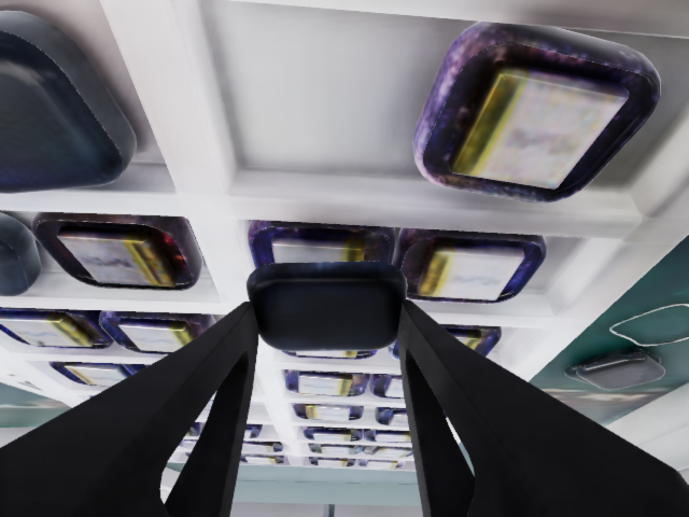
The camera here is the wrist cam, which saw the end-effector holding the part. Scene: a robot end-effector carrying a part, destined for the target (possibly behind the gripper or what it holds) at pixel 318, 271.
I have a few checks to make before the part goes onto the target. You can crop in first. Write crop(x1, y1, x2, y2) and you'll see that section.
crop(220, 160, 440, 380)
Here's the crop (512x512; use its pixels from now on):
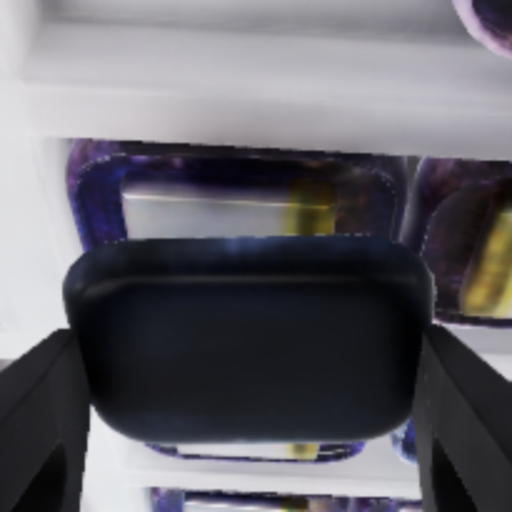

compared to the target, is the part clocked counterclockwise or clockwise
counterclockwise

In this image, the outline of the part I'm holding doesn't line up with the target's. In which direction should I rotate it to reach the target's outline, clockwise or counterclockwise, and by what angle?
Clockwise, 4°.

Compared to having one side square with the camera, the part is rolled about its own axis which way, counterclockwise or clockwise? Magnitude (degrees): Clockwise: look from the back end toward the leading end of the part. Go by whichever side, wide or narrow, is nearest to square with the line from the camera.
counterclockwise, 5°

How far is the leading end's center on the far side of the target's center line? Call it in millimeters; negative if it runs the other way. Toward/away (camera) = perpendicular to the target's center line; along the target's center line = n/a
-3.1

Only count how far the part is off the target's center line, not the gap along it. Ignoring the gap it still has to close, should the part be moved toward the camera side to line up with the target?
No

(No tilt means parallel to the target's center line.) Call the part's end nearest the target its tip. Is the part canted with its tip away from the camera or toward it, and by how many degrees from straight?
Tip away from the camera, 11°

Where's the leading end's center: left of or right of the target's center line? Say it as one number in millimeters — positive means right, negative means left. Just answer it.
3.9

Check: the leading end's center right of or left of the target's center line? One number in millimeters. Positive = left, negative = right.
-3.9
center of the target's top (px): [229, 259]
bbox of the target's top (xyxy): [117, 195, 338, 314]
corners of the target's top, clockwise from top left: [117, 195], [338, 204], [325, 314], [137, 306]
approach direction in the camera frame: [0.03, -0.79, 0.61]
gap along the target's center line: 15.7 mm
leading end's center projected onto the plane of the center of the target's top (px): [258, 248]
